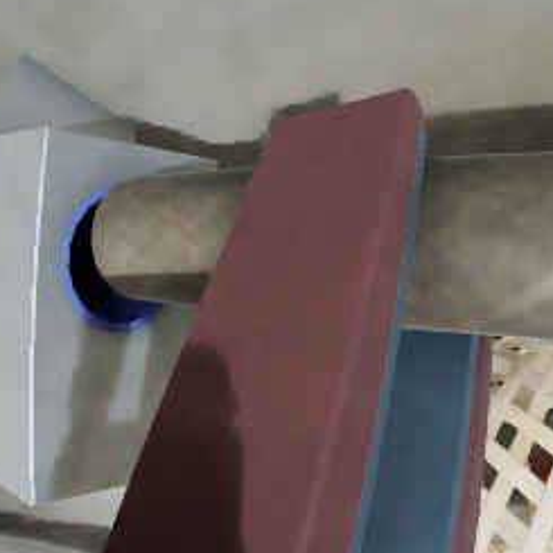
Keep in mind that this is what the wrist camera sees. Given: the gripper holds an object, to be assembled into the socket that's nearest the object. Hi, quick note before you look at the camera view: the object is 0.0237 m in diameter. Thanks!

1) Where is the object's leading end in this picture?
(135, 237)
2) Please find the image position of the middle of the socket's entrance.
(123, 258)
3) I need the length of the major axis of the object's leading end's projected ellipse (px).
117 px
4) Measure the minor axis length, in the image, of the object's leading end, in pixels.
91 px
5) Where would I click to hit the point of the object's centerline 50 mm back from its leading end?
(351, 242)
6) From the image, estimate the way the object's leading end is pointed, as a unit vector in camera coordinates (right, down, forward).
[-0.78, -0.01, 0.62]
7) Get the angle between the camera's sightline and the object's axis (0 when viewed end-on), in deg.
38.2°
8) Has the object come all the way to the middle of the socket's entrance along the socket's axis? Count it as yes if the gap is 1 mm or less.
yes
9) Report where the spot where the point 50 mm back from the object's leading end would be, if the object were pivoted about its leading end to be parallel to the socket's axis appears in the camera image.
(352, 250)
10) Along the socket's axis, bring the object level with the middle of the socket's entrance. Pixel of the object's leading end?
(134, 237)
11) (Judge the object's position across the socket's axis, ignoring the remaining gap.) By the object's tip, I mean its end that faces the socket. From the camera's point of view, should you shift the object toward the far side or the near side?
The near side
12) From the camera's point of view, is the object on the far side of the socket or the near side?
The far side
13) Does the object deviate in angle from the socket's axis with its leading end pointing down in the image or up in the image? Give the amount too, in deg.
down, 1.4°
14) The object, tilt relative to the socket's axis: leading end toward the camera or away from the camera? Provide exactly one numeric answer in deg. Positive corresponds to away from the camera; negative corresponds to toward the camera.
0.4
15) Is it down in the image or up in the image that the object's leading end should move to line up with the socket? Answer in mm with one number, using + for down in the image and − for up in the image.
4.3
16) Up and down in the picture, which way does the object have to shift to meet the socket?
Down
